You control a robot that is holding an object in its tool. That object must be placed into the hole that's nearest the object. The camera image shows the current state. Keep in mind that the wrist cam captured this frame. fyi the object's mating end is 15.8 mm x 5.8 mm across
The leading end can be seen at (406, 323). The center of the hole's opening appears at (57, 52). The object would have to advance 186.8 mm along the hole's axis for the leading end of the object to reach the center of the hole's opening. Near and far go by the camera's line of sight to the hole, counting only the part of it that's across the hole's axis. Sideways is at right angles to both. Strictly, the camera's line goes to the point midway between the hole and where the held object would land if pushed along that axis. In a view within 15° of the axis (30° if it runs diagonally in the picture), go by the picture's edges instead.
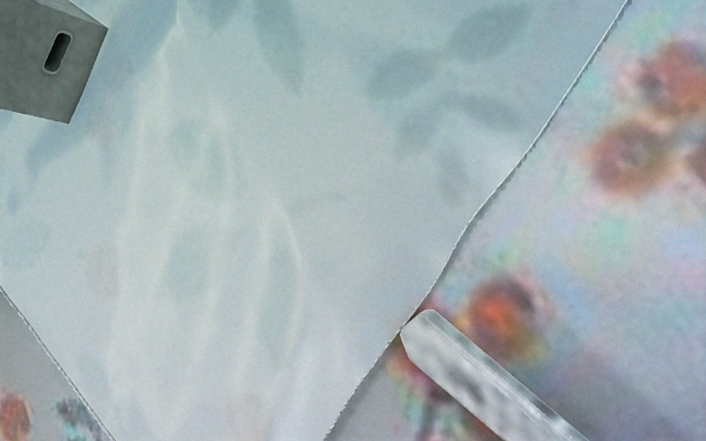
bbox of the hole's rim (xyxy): [44, 33, 70, 71]
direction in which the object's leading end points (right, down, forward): [-0.72, -0.57, 0.39]
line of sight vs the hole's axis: 36.9 deg
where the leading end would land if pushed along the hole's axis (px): (57, 46)
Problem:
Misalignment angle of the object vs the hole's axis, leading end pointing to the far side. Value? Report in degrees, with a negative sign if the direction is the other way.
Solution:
-5.1
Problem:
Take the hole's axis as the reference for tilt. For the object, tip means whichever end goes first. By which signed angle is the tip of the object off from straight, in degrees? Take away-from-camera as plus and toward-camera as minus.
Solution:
-5.1°
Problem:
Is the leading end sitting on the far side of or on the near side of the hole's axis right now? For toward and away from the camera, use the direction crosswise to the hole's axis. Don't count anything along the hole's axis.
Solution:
near side
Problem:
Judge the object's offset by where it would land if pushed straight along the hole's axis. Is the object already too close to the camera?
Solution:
Yes
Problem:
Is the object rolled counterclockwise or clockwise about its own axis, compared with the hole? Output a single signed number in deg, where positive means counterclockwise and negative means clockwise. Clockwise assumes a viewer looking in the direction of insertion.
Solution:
15.6
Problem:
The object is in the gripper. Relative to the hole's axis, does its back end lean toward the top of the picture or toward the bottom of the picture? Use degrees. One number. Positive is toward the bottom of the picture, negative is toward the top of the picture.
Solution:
1.4
